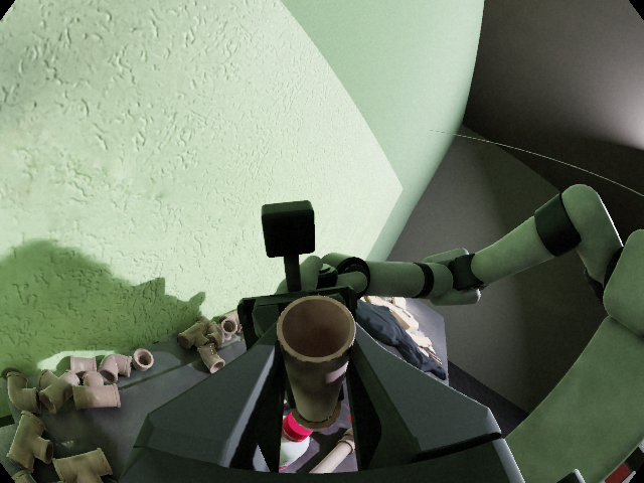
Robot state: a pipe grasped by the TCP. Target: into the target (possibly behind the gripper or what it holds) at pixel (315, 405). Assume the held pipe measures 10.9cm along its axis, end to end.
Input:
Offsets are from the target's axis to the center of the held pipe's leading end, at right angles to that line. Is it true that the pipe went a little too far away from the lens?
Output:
No
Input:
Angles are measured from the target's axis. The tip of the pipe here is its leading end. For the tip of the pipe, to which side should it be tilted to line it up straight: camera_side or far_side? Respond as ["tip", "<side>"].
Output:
["tip", "camera_side"]
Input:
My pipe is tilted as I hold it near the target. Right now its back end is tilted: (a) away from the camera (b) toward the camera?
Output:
b
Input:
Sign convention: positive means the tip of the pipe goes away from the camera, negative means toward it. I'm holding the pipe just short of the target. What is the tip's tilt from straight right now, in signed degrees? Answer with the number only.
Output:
3
